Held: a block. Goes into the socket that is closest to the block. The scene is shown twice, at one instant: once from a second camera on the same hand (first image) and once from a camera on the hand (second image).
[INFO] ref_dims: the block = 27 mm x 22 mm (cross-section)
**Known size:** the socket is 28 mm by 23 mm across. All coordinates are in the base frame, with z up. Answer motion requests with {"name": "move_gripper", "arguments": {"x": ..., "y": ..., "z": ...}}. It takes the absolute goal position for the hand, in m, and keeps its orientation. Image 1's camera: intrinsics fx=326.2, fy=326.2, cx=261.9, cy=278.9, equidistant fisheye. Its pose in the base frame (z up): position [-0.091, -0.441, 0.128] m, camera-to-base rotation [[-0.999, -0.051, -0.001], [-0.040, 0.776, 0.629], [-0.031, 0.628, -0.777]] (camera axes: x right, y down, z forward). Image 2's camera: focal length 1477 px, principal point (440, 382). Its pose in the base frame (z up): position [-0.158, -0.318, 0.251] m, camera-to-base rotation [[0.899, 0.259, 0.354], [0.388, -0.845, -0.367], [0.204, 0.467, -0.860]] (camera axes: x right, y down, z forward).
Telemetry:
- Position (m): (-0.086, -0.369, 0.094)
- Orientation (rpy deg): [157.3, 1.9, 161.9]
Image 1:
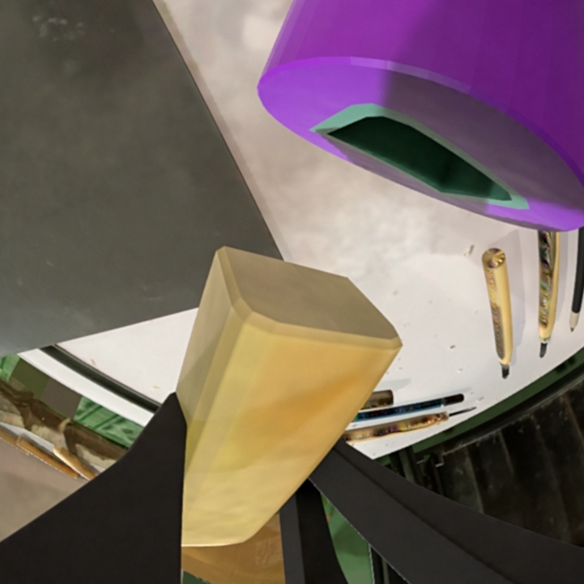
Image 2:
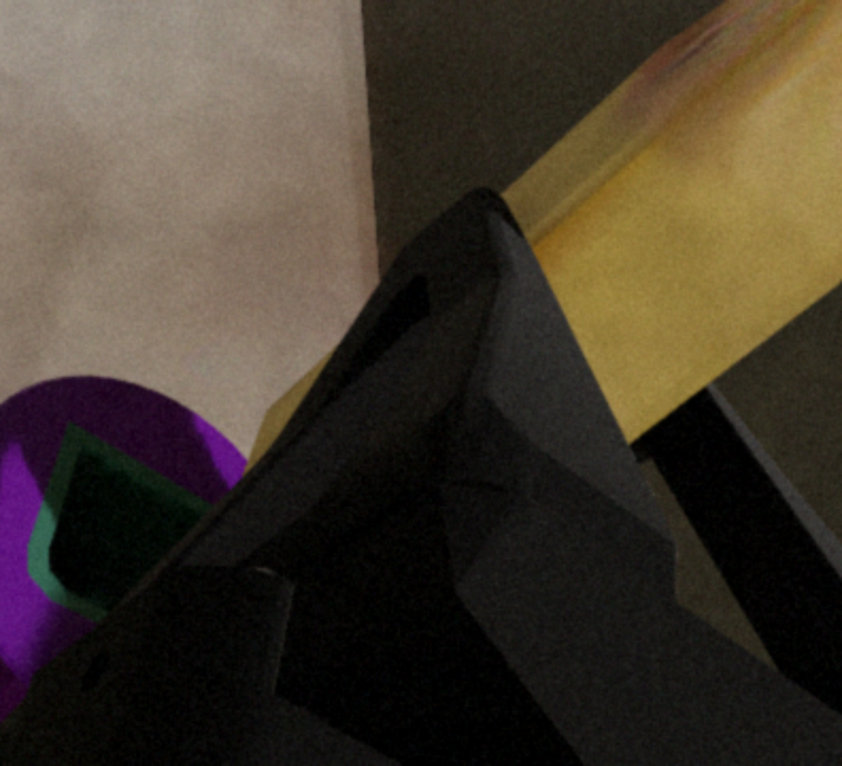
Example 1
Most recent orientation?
[157.3, 1.9, 161.9]
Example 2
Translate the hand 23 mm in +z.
{"name": "move_gripper", "arguments": {"x": -0.086, "y": -0.369, "z": 0.117}}
